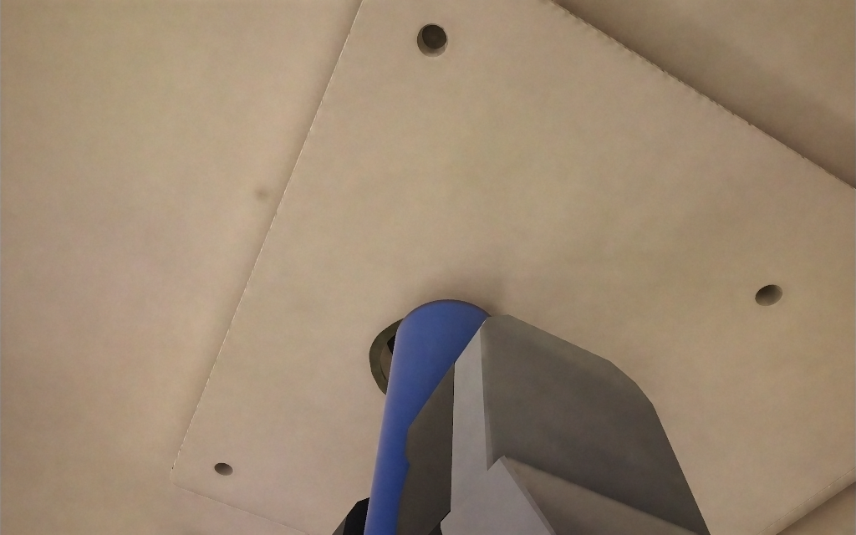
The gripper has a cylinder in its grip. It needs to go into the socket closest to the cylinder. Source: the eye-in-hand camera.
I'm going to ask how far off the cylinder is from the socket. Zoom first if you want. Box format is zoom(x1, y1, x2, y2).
zoom(320, 160, 630, 470)
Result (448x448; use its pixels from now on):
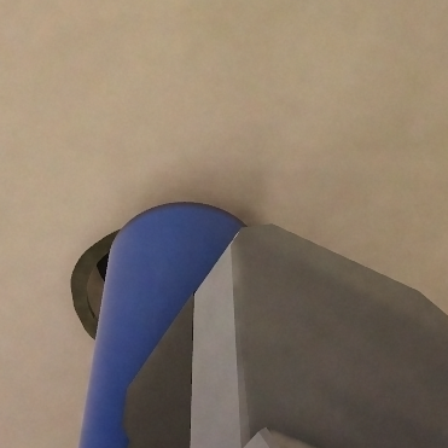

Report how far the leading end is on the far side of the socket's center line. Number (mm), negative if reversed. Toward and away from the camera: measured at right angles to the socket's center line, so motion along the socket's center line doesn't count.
-9.9

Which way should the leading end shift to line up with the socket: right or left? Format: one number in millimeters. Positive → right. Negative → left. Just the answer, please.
-2.3

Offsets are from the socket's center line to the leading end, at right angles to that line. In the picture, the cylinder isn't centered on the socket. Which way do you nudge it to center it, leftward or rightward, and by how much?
Leftward, 2.3 mm

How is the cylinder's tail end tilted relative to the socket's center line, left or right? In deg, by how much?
right, 1°

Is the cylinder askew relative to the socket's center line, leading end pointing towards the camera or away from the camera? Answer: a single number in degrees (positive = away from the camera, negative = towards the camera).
-1

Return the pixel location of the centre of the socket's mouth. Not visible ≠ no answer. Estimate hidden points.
(162, 298)

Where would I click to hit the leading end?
(185, 262)

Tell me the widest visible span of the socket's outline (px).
154 px

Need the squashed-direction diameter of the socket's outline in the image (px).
118 px

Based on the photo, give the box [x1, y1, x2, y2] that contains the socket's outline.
[86, 236, 239, 355]

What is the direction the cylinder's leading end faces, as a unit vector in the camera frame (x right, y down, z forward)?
[0.05, -0.51, 0.86]

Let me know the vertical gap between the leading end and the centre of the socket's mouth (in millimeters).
5.6 mm

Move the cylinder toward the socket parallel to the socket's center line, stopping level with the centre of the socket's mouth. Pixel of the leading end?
(187, 231)

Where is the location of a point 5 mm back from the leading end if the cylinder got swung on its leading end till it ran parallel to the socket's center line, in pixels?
(184, 294)

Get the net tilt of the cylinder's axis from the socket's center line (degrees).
1°
